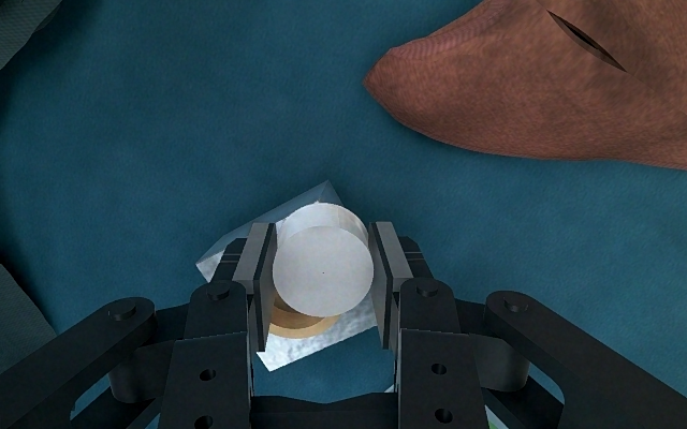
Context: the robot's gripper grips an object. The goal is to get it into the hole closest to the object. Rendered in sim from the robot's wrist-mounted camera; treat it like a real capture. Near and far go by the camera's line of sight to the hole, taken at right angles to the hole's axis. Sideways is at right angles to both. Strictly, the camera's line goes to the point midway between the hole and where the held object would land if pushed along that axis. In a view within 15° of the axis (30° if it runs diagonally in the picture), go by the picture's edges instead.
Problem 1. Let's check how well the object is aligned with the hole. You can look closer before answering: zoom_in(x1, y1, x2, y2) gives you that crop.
zoom_in(170, 70, 520, 420)
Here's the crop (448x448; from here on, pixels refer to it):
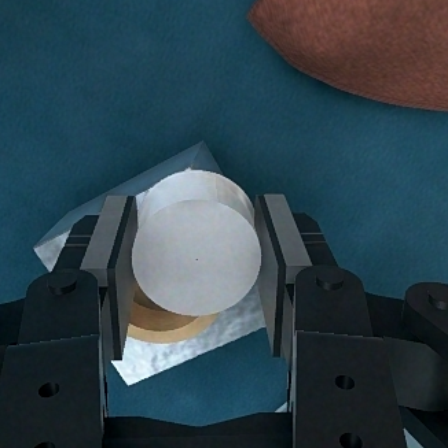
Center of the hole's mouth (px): [154, 279]
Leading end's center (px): [197, 229]
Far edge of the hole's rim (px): [136, 327]
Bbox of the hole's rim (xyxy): [96, 224, 212, 331]
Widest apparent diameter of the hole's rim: 119 px
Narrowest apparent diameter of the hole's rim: 104 px
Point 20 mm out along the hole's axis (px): [138, 316]
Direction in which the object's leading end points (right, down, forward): [-0.04, -0.31, 0.95]
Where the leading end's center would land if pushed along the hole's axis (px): [198, 225]
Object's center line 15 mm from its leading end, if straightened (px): [189, 252]

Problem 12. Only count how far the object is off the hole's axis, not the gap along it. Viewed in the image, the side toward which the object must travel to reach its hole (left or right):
Left

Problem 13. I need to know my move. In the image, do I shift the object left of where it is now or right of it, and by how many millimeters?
Left of it, 6.0 mm

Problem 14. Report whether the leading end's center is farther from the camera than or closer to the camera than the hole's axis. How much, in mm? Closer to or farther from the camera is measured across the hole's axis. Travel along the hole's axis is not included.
Closer, 20.2 mm

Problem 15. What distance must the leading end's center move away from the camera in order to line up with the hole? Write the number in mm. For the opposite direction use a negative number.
+20.2

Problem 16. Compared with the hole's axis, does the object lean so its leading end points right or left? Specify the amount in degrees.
Left, 7°

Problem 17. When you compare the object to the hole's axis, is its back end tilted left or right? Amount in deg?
Right, 7°
